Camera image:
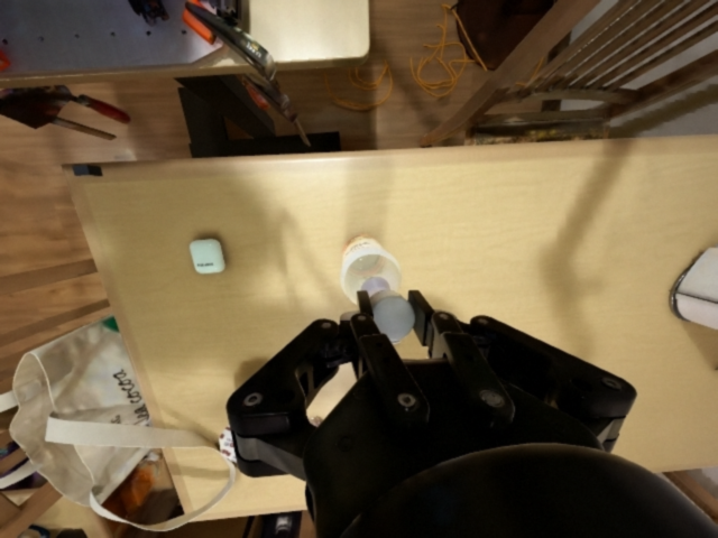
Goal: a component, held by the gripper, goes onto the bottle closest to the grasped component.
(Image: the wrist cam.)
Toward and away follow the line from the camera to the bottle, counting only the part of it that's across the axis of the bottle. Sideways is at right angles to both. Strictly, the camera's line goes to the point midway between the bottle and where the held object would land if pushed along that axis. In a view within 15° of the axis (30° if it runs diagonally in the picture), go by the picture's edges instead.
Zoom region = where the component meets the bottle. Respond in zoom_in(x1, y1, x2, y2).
zoom_in(310, 240, 430, 360)
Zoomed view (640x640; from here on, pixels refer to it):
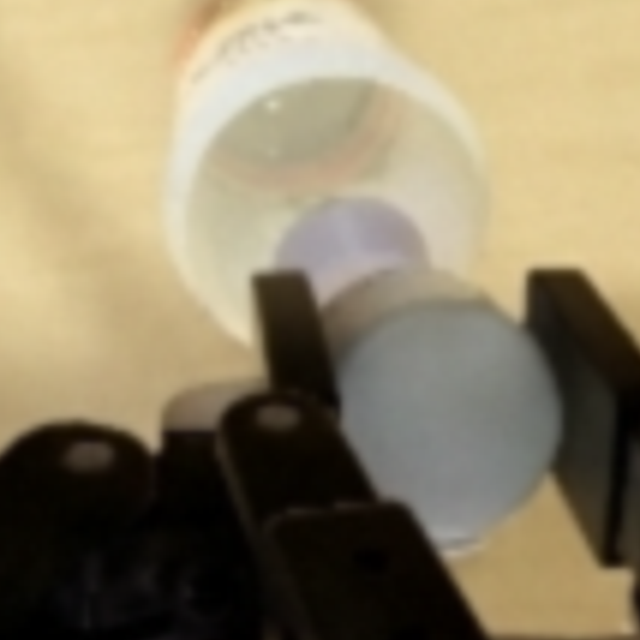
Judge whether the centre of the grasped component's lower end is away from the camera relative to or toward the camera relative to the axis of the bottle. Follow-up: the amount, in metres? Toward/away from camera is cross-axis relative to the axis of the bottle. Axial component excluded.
0.0007 m toward
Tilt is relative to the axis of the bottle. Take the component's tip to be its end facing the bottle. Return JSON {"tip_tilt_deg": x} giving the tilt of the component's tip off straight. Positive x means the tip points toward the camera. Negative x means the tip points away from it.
{"tip_tilt_deg": -13}
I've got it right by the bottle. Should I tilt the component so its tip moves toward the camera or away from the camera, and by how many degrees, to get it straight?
Tip toward the camera, 13°
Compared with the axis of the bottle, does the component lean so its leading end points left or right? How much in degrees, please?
5° left
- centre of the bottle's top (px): (370, 324)
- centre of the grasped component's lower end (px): (406, 377)
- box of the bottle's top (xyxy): [292, 249, 449, 396]
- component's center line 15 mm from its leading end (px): (426, 399)
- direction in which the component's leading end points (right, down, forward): [-0.06, -0.01, 1.00]
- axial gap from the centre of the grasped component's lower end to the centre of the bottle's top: 0.0222 m
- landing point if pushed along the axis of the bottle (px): (382, 316)
